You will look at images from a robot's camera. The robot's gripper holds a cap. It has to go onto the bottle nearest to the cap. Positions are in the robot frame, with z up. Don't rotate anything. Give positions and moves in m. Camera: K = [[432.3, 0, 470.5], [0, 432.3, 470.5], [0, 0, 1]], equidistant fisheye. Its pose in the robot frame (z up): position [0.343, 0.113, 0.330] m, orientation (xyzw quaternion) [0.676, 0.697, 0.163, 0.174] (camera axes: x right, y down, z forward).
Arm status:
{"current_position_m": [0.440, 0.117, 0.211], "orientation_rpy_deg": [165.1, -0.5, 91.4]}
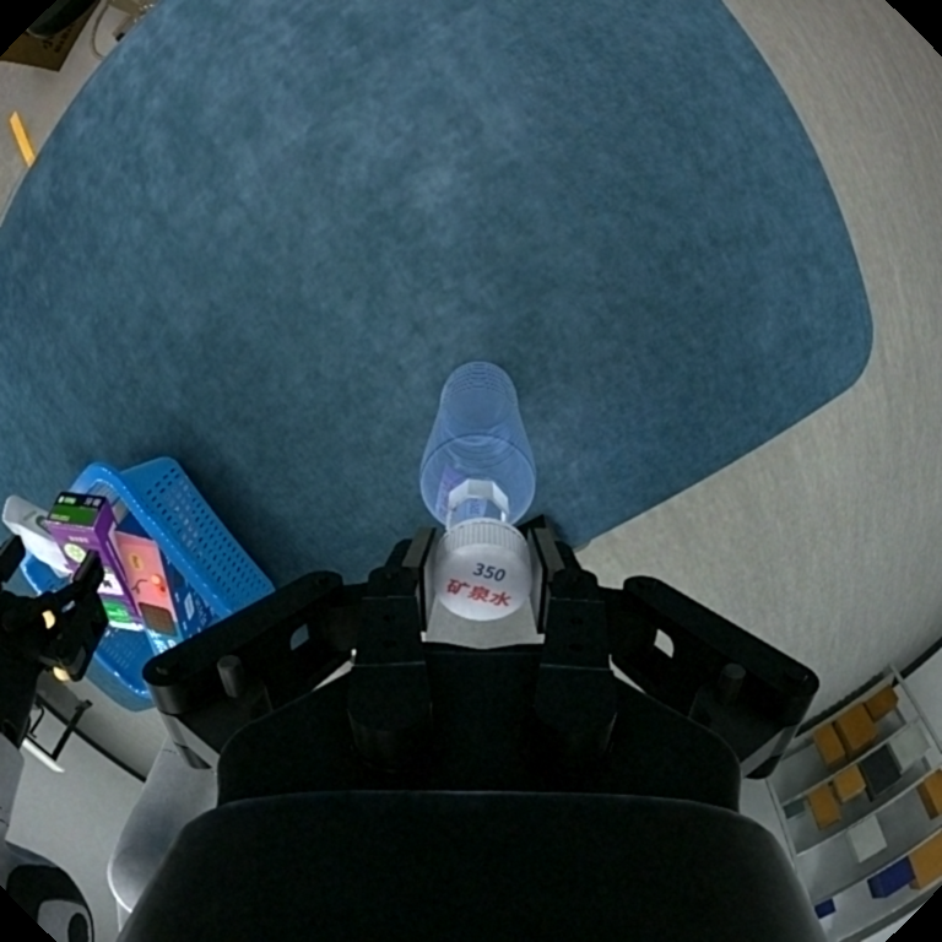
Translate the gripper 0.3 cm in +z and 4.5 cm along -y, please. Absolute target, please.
[0.440, 0.072, 0.214]
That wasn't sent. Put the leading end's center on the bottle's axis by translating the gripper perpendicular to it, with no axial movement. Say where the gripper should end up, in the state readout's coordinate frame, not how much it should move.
[0.445, 0.115, 0.211]
